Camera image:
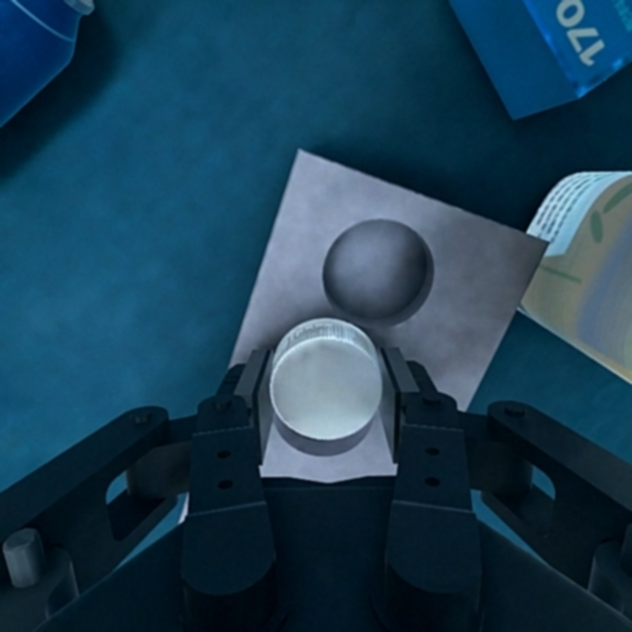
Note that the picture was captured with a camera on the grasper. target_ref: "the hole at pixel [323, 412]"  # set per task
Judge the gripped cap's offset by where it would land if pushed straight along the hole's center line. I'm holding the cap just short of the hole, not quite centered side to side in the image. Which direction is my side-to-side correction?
Leftward.
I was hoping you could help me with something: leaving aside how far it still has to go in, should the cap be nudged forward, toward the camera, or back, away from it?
back
